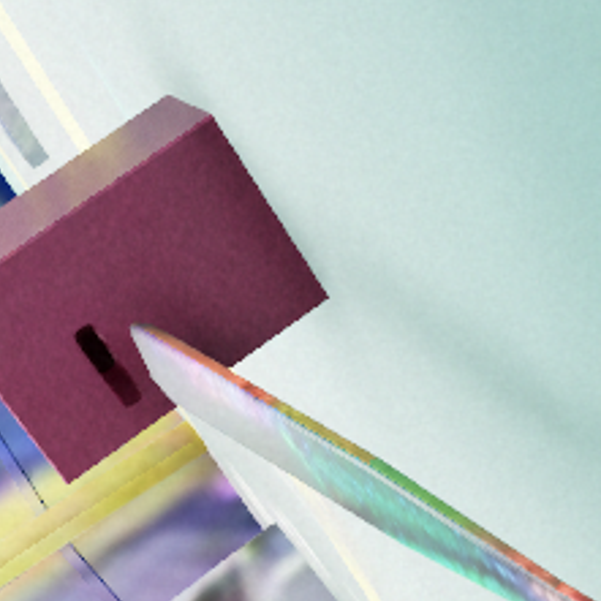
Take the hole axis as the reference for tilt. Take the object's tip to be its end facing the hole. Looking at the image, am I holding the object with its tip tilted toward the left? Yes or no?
Yes
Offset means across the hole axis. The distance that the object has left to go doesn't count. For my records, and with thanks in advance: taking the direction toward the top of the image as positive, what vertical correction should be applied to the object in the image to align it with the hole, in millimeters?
-2.3 mm
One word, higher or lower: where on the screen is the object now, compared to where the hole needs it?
higher
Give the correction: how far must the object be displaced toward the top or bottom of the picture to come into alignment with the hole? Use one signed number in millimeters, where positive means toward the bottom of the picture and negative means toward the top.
+2.3 mm
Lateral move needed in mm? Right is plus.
-5.1 mm
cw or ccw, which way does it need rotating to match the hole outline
ccw
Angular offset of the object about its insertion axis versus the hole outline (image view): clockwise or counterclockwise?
clockwise
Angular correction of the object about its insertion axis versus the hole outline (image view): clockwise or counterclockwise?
counterclockwise
